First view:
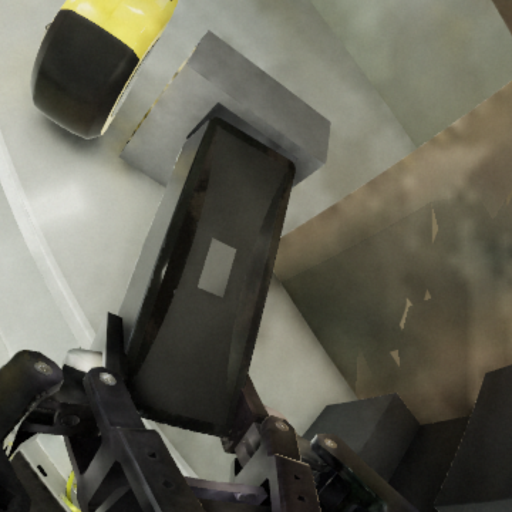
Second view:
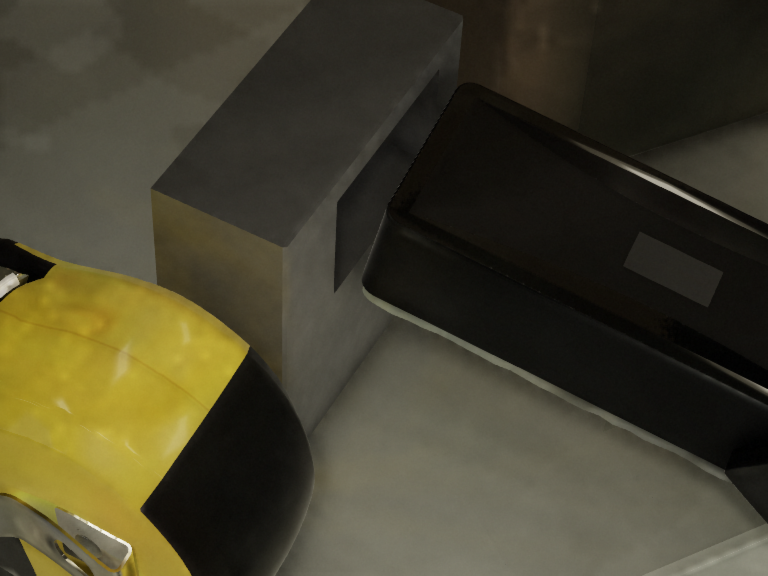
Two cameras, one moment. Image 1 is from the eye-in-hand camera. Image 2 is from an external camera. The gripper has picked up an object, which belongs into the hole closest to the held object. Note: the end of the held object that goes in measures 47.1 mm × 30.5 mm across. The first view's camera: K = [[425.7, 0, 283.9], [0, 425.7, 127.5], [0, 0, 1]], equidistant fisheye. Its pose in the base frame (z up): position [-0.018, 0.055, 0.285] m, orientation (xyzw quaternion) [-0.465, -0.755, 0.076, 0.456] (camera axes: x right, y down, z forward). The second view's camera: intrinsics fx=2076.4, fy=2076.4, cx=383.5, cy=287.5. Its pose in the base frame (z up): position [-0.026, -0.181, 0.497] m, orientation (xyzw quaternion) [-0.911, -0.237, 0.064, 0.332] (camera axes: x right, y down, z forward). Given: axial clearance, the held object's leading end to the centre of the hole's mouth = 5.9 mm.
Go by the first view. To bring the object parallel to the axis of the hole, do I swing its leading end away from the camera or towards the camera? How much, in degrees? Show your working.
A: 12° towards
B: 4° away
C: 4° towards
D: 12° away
If it were straight, the object would be seen about 45° from end-on
It's seen about 57° from end-on
Its tail end leans 57 - 45 = 12° away from the camera, so its leading end points towards the camera
Answer: D

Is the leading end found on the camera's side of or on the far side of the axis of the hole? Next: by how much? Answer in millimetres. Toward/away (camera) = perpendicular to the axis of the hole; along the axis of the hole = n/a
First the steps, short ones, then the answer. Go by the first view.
The first view: leading end at (239, 151), hole at (240, 148)
The second view: leading end at (407, 184), hole at (386, 181)
Let g be the gap along the axis, d the offset away from the first view's camera, and s the offset to the right in the first view
s ≈ -0.1 mm
In the first view it looks 1.5 mm out along the axis: 0.7 g + 0.71 d = 1.5
In the second view it looks 4.6 mm out along the axis: 0.96 g + 0.28 d + 0.09 s = 4.6
Solving: g = 5.9 mm, d = -3.7 mm
Answer: camera's side, 3.7 mm
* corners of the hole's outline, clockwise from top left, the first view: (217, 101), (298, 158), (260, 188), (185, 138)
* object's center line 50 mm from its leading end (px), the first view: (208, 247)
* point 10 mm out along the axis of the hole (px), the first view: (236, 162)
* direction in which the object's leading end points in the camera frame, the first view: [0.20, -0.76, 0.61]
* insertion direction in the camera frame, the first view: [0.16, -0.63, 0.76]
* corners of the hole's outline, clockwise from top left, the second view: (439, 68), (431, 161), (333, 294), (336, 202)
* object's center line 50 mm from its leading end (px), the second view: (607, 283)
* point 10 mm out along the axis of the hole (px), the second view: (425, 197)
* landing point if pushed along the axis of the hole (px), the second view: (384, 174)
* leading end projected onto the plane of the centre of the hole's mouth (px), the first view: (242, 143)
